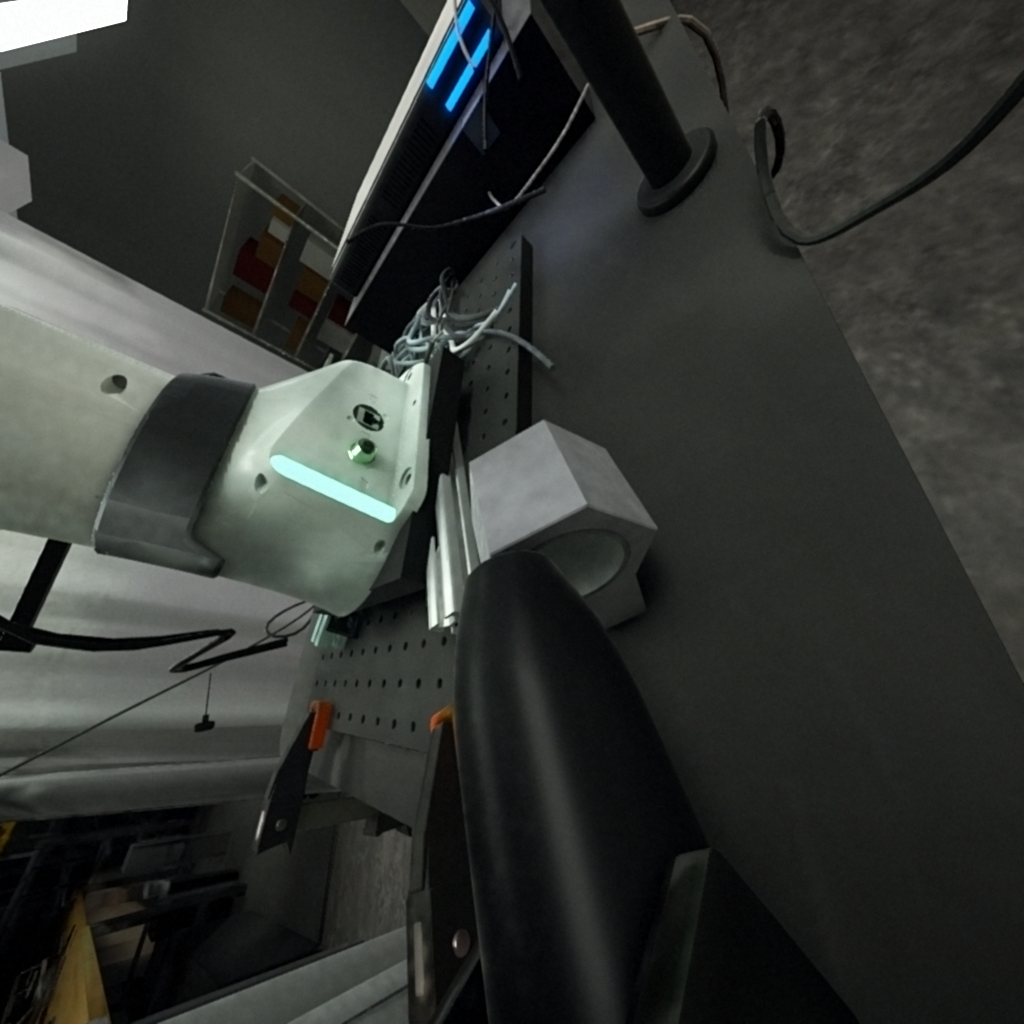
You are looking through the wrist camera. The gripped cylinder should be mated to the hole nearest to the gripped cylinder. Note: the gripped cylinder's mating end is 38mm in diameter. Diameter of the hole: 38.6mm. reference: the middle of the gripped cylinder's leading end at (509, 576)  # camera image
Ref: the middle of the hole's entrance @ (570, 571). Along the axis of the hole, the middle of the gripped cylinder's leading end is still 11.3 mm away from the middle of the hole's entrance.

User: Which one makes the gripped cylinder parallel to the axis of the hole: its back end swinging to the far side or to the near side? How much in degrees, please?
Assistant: near side, 1°
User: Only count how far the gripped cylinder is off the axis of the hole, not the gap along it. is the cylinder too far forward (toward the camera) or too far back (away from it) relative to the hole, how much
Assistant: too far forward, 26.5 mm
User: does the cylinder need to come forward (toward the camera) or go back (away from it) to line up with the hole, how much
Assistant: back, 26.5 mm
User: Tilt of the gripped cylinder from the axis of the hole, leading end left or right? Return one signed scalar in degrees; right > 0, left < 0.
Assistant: -1
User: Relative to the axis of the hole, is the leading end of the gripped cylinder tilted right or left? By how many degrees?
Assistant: left, 1°
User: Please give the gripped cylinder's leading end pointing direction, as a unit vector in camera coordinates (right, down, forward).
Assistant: [-0.24, -0.71, 0.66]
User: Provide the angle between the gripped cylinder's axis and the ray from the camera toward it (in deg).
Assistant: 58°
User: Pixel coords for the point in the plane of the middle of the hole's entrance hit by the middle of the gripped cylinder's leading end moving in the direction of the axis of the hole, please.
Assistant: (500, 544)
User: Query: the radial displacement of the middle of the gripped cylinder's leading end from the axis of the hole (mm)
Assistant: 32.0 mm
